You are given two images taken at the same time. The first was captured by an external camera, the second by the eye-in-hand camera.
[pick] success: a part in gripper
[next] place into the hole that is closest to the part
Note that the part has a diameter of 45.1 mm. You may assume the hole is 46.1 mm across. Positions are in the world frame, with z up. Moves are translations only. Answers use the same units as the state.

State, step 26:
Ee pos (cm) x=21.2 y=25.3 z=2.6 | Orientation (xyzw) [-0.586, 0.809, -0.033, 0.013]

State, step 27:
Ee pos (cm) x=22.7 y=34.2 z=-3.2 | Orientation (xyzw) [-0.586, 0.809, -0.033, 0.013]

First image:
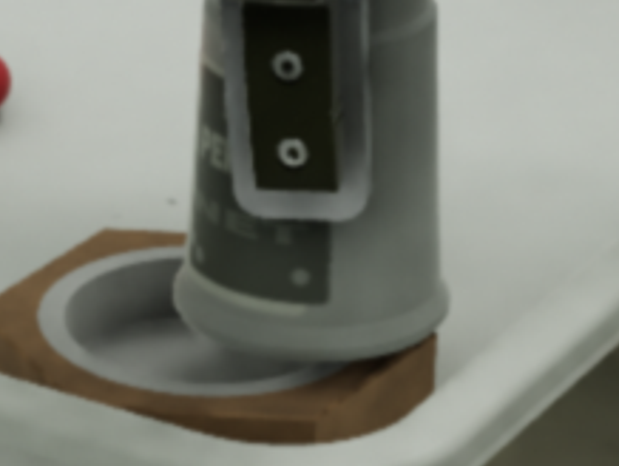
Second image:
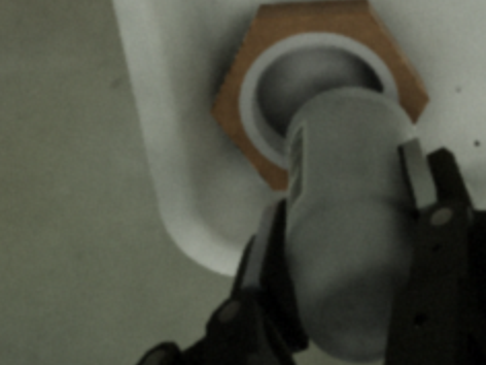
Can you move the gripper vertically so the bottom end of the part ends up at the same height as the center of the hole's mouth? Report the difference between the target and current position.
x=0.0 y=0.0 z=-0.3
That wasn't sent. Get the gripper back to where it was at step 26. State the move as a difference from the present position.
x=-1.5 y=-8.9 z=5.8
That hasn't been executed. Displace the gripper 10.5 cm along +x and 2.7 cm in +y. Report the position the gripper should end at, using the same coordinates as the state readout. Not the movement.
x=33.2 y=36.9 z=-3.2
